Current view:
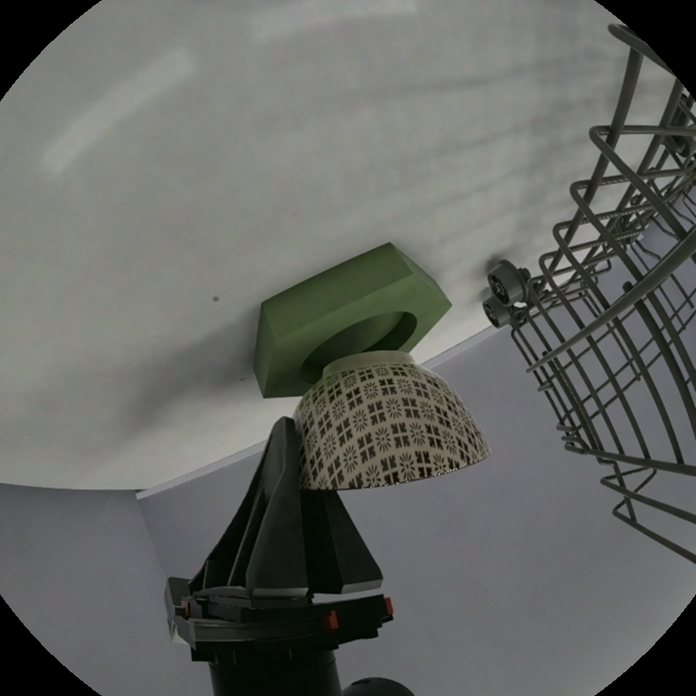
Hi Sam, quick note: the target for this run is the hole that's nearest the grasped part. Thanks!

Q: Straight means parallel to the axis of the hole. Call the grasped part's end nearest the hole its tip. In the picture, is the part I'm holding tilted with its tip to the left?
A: No
